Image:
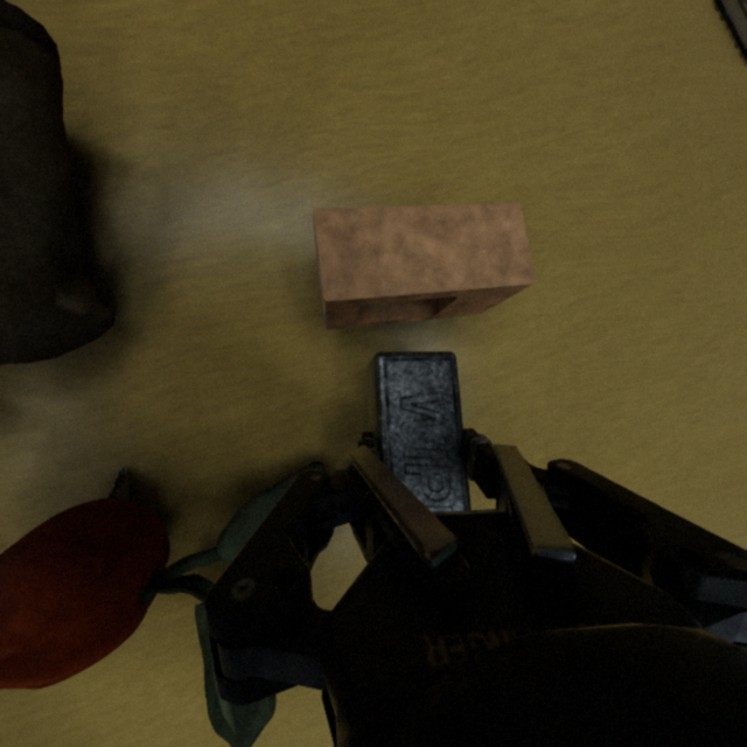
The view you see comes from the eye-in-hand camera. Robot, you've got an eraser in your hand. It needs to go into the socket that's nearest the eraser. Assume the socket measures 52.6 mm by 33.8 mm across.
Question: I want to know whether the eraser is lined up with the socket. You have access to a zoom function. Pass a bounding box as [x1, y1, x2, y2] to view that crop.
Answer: [270, 180, 620, 530]
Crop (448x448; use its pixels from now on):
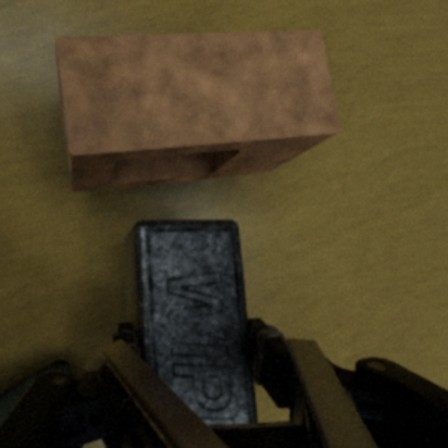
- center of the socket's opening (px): [169, 168]
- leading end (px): [178, 225]
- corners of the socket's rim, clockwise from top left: [114, 160], [243, 148], [211, 174], [106, 184]
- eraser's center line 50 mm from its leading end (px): [185, 329]
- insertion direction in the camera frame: [-0.14, -0.99, 0.07]
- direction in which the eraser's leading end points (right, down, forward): [-0.05, -0.99, 0.15]

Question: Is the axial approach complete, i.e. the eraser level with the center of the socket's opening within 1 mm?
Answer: no
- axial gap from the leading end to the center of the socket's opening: 22.9 mm
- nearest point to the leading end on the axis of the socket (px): [177, 219]
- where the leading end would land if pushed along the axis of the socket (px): [171, 180]

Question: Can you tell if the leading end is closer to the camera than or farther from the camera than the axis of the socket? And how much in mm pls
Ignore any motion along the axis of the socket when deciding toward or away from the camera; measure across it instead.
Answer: Can't tell exactly from this view: somewhere between 15.0 mm farther and 26.0 mm farther. A closer look or another angle would help.

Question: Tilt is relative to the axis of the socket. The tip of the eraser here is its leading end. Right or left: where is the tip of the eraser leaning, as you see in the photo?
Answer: right

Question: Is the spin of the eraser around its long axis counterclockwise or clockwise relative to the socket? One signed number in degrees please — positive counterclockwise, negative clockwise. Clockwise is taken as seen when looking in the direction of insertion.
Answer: -2

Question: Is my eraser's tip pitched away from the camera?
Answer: Yes.

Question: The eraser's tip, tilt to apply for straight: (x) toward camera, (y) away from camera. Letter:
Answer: x

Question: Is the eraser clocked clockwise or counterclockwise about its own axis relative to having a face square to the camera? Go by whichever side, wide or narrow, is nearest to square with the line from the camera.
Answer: clockwise
